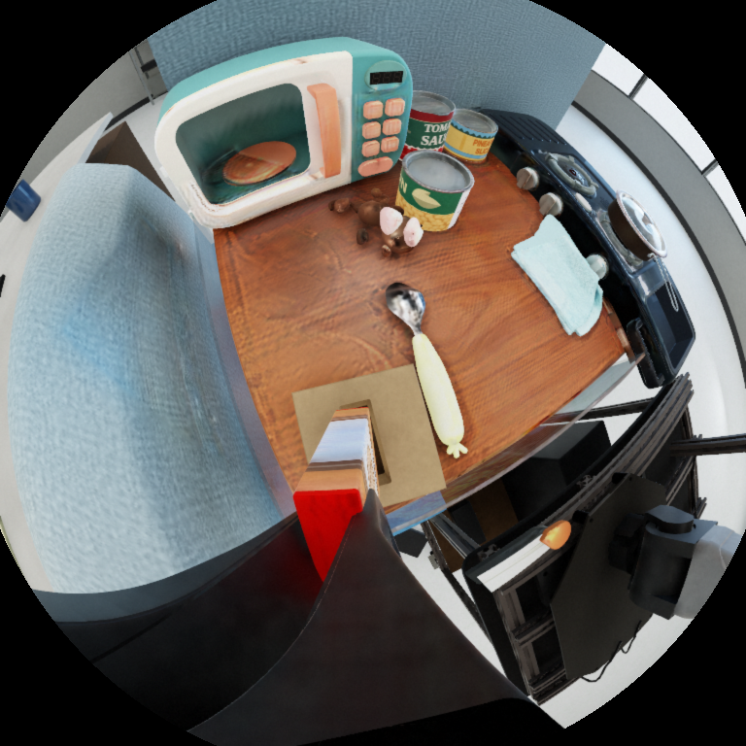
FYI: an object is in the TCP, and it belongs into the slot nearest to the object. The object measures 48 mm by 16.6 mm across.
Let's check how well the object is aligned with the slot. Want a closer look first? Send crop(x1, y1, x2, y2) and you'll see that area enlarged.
crop(220, 340, 440, 560)
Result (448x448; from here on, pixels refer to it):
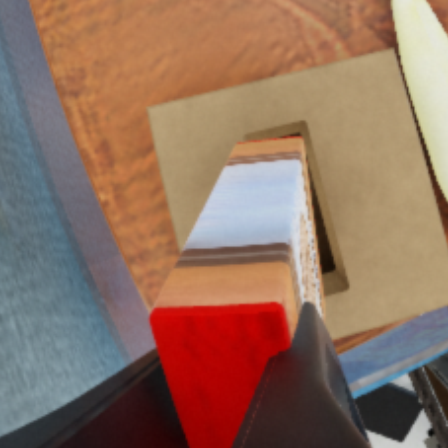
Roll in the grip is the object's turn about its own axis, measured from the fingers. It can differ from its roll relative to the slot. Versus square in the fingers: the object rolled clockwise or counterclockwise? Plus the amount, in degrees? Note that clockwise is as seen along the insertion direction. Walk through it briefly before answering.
Across its leading end, its midline runs from [249, 231] to [315, 225]
Square in the fingers, that would run from [251, 235] to [314, 220]
So it's rolled about 9° clockwise
Final answer: Clockwise, 9°
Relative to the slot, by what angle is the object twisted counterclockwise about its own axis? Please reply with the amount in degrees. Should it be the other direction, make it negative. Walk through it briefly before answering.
Across its leading end, its midline runs from [249, 231] to [315, 225]
Matched to the slot, that would run from [250, 234] to [314, 221]
So it's rolled about 7° clockwise
Final answer: -7
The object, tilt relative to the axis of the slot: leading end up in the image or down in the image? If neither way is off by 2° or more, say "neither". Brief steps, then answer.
Leading end at [282, 228]
50 mm back along its center line: [263, 347]
If it were straight, that would be at [284, 251]
The difference has a component of 100.9 px down in the image
At about 5.68 px/mm, that's 100.9 / 5.68 = 17.8 mm
Its rear end leans asin(17.8 / 50) = 21° that way, so its leading end points up in the image
Final answer: Up
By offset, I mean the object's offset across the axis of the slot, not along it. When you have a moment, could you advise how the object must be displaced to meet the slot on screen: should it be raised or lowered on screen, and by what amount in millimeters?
Raised, 3.2 mm
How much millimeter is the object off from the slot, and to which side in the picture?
3.9 mm to the left
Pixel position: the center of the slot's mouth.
[296, 213]
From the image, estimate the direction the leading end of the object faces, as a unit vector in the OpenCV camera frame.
[0.02, -0.15, 0.99]
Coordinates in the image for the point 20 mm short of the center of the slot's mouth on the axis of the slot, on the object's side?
[298, 217]
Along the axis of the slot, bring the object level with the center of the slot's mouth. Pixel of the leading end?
[281, 224]
